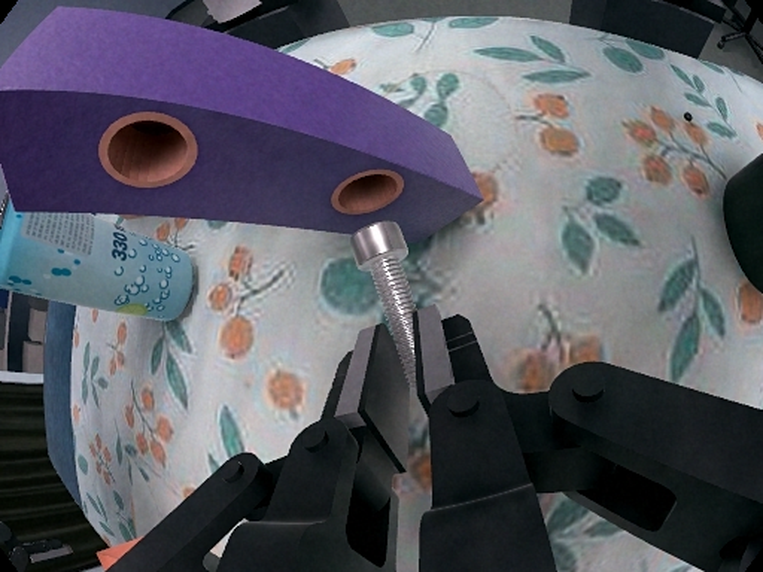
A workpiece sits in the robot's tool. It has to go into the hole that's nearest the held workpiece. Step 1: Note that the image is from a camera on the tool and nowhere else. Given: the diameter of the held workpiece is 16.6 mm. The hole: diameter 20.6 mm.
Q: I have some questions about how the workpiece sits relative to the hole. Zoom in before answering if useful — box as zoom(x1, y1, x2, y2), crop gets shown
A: zoom(210, 130, 520, 440)
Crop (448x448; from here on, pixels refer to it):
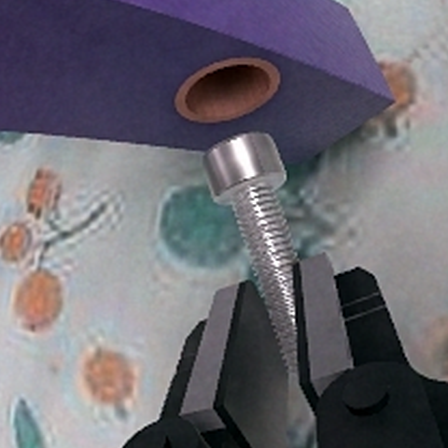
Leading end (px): [236, 149]
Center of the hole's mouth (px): [228, 92]
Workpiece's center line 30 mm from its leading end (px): [280, 277]
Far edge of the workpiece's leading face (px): [240, 161]
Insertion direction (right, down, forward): [-0.28, -0.92, 0.28]
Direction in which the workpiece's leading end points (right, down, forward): [-0.31, -0.93, 0.21]
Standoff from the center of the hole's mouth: 14 mm
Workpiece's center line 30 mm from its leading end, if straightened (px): [276, 277]
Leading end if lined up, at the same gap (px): [245, 144]
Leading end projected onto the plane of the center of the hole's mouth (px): [220, 97]
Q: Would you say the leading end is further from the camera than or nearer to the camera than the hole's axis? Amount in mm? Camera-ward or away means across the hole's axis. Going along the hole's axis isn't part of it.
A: Further, 1 mm
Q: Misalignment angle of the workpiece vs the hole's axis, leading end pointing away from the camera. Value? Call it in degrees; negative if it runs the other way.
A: -4
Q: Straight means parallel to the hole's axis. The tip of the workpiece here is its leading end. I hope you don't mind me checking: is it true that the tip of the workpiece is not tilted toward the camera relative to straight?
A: No
